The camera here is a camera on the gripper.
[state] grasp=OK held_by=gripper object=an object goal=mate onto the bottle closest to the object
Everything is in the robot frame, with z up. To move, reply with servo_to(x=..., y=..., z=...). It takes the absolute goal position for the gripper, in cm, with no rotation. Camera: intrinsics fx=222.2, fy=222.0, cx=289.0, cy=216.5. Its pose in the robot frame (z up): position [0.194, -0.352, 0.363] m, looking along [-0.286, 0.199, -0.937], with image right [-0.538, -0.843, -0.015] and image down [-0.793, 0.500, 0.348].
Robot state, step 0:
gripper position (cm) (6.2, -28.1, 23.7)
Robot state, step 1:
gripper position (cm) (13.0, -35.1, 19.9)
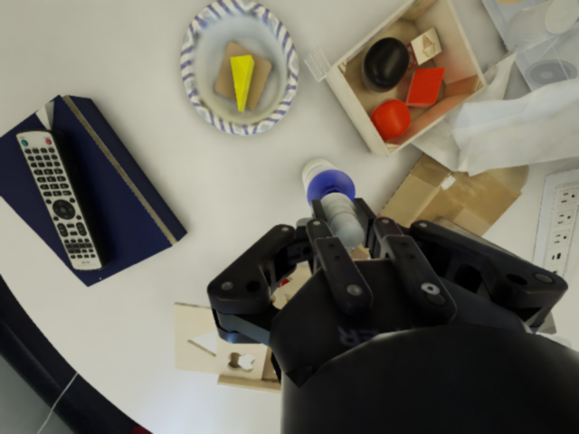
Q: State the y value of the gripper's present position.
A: -35.1
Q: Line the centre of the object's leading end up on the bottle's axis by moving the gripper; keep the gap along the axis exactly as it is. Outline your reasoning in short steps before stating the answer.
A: Now at (13.0, -35.1, 19.9)
Move by (-0.6, -0.4, 0.0)
x: 13.0 - 0.6 = 12.4
y: -35.1 - 0.4 = -35.5
z: 19.9 + 0.0 = 19.9
Answer: servo_to(x=12.4, y=-35.5, z=19.9)
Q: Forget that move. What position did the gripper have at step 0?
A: (6.2, -28.1, 23.7)
